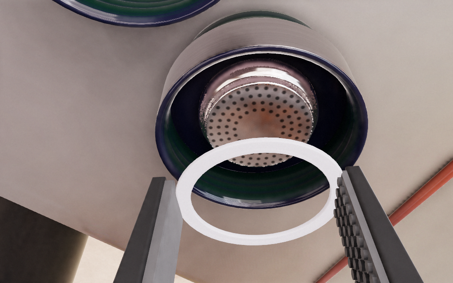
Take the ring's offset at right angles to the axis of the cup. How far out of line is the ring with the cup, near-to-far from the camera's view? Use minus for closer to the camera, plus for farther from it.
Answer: +21 mm

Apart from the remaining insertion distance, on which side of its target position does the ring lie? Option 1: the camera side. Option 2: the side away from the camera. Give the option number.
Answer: 2

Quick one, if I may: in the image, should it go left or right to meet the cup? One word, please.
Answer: right

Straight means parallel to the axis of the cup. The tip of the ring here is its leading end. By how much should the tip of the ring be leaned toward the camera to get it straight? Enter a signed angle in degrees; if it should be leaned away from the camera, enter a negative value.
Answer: -4°

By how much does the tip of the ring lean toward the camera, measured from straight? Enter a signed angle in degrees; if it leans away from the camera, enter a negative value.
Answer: 4°
